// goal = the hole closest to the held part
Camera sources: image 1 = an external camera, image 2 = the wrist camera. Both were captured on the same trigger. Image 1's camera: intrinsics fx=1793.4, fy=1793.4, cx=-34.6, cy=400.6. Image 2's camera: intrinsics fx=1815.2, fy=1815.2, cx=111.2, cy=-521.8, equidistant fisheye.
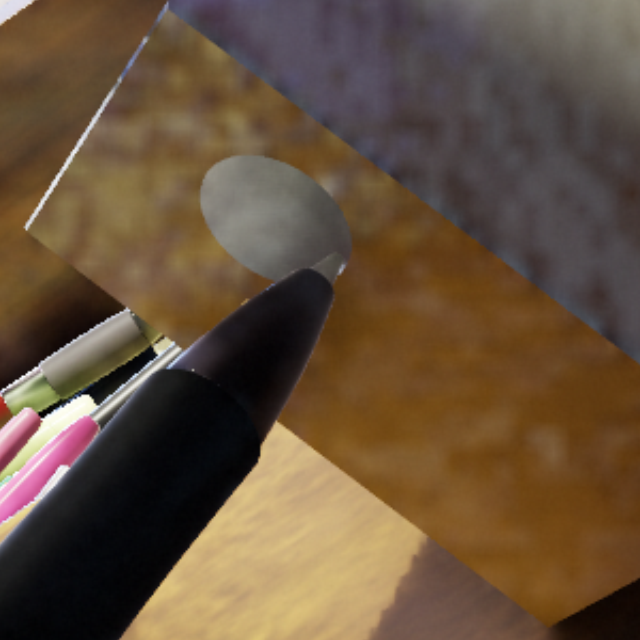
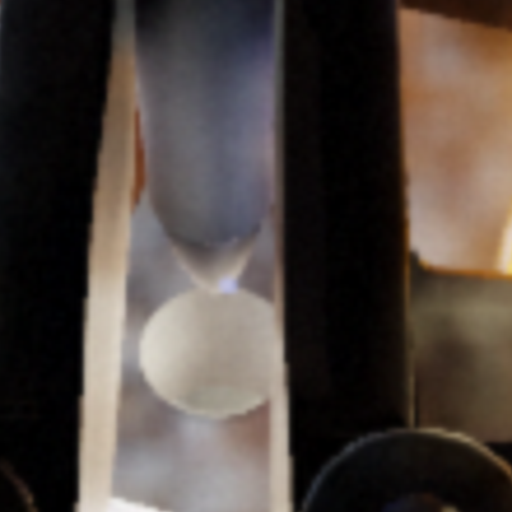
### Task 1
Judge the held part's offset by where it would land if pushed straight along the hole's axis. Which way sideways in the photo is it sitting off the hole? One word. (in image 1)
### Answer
right
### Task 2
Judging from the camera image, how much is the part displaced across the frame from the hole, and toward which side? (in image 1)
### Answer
6.2 mm toward the right
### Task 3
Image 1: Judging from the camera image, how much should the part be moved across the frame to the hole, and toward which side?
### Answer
6.2 mm toward the left
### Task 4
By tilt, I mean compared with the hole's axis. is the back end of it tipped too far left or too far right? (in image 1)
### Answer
left
